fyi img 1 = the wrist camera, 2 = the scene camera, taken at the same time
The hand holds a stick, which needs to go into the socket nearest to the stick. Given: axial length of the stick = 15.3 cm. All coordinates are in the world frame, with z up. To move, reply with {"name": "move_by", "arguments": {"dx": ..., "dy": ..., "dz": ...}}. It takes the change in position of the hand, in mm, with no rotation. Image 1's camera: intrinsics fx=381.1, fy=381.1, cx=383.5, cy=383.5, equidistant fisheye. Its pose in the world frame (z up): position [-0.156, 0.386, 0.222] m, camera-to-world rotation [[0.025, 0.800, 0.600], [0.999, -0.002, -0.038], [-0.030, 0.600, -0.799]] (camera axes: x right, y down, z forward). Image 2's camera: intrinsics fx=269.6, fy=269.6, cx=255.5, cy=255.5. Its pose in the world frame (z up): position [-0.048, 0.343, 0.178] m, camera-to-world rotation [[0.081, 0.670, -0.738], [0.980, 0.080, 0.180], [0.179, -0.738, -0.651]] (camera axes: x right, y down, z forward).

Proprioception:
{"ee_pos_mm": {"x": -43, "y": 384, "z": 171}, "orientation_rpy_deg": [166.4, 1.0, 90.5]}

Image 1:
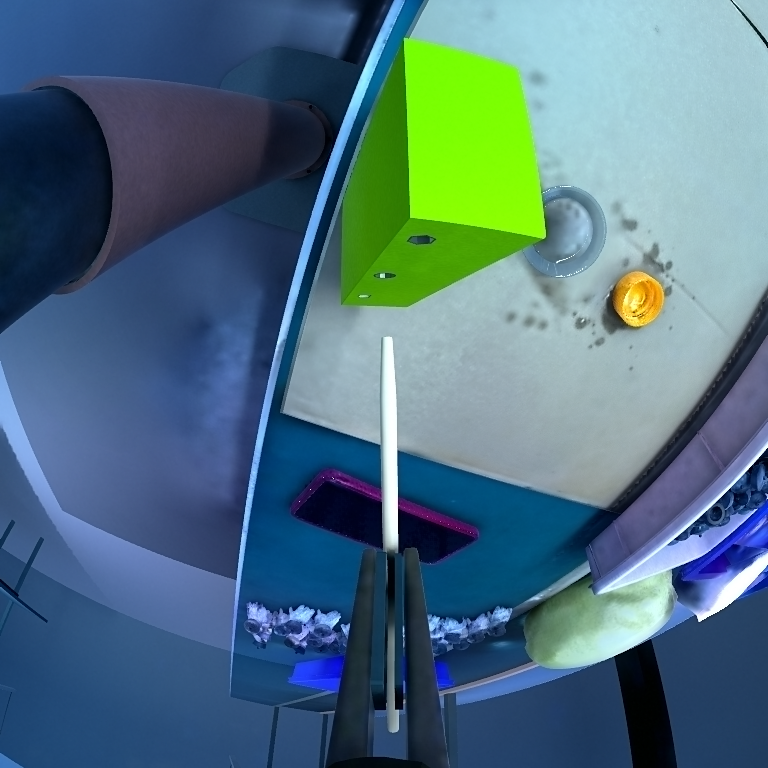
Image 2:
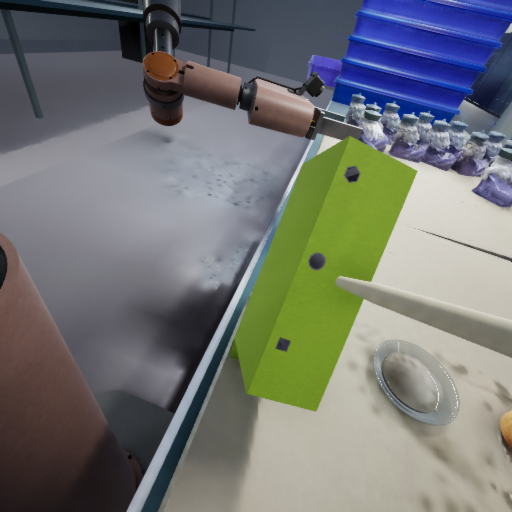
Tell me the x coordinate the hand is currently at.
-43
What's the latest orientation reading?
[166.4, 1.0, 90.5]
